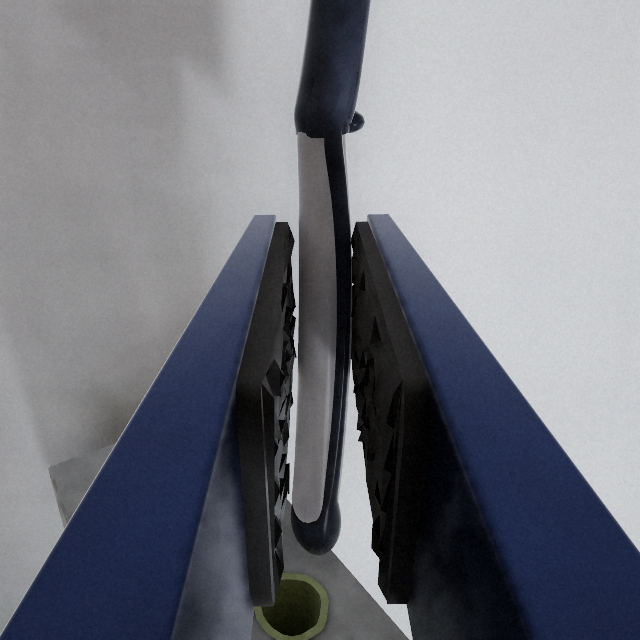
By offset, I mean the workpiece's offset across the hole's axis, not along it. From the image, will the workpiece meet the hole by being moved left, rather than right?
Yes

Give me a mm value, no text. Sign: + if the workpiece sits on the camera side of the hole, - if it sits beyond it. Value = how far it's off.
-7.7
